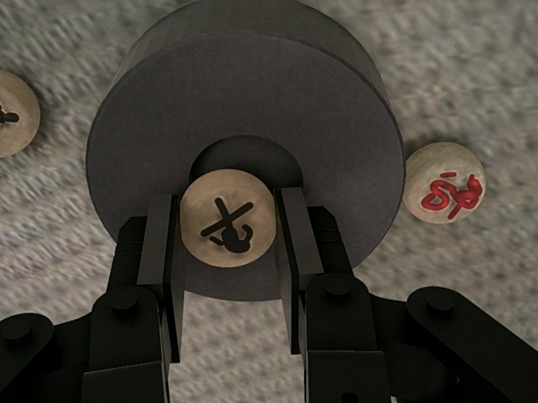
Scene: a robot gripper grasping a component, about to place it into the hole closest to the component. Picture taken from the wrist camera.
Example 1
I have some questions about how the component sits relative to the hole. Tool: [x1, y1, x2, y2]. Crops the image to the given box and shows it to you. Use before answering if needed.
[70, 60, 360, 350]
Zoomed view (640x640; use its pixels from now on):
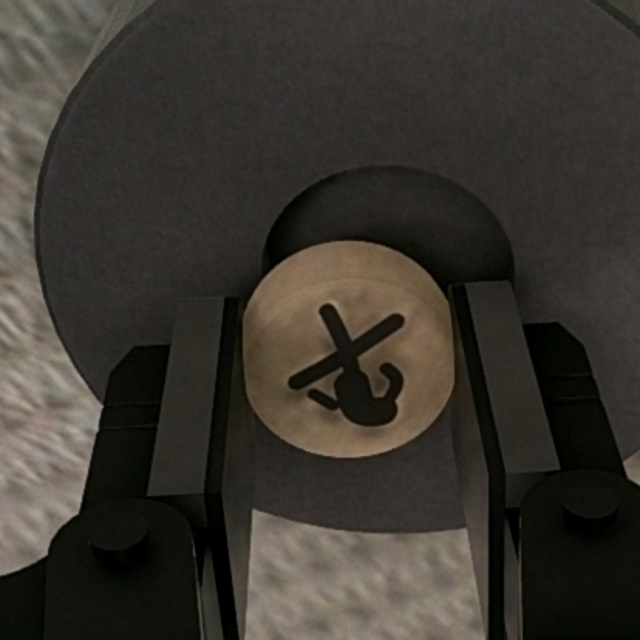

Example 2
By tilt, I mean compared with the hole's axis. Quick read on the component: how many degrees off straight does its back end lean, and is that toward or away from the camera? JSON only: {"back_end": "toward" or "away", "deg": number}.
{"back_end": "toward", "deg": 3}

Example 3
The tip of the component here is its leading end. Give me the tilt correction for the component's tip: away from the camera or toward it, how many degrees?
Toward the camera, 3°

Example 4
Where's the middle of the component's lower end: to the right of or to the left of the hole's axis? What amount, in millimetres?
Left, 4 mm

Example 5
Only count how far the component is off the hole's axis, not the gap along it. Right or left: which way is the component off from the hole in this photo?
It's off to the left.

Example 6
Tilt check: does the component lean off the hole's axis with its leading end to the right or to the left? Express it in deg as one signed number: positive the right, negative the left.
-5

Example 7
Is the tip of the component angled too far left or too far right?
Too far left

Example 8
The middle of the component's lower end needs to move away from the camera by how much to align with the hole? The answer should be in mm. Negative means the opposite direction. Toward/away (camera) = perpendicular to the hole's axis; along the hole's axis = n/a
-4

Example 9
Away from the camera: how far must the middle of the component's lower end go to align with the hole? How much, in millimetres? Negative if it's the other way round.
-4

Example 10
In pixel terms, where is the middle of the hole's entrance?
(388, 277)

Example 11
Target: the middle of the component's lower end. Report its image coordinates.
(347, 325)

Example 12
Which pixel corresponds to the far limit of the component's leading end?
(341, 408)

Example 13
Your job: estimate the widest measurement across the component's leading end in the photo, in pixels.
204 px

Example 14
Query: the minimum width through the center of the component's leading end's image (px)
172 px

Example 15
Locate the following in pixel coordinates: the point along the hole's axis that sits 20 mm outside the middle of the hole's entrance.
(382, 379)

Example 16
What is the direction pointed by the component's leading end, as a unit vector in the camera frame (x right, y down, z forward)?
[-0.08, -0.52, 0.85]

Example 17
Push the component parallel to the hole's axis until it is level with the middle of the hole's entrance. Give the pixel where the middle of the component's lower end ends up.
(349, 305)

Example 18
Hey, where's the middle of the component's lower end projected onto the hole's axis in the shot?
(387, 296)
